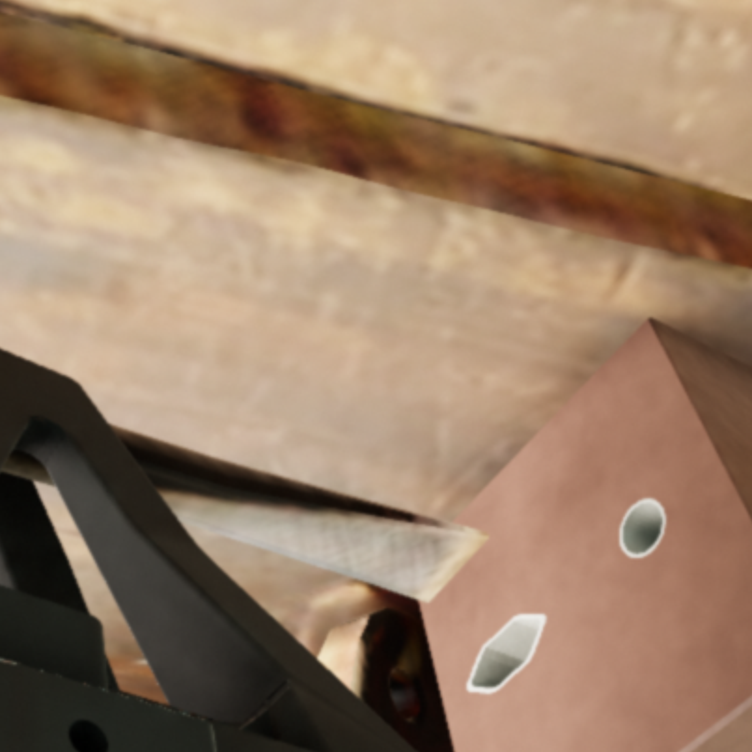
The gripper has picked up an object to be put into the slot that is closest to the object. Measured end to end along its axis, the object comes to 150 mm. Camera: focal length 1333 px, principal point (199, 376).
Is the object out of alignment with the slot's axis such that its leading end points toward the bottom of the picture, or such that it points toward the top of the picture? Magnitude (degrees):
3° up
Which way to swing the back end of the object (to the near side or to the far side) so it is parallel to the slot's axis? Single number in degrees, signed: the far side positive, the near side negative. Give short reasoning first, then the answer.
Leading end at (457, 568)
50 mm back along its center line: (199, 490)
If it were straight, that would be at (186, 467)
The difference has a component of 17.0 px to the near side
At about 2.63 px/mm, that's 17.0 / 2.63 = 6.5 mm
Its back end leans asin(6.5 / 50) = 7° that way, so its leading end points to the far side
Answer: 7
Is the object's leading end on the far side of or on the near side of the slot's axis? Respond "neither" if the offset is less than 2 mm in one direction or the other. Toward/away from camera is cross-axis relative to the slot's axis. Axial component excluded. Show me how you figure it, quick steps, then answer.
Leading end at (457, 568), slot at (505, 653)
Gap along the axis ≈ 18.3 mm
Pushed straight in, it lands at (545, 601)
Its miss has a component of 21.3 px to the near side
Scale that way ≈ 3.79 px/mm
Offset = 21.3 / 3.79 = 5.6 mm
Answer: near side
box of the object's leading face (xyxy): [425, 530, 490, 604]
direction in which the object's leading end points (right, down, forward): [0.83, 0.29, 0.48]
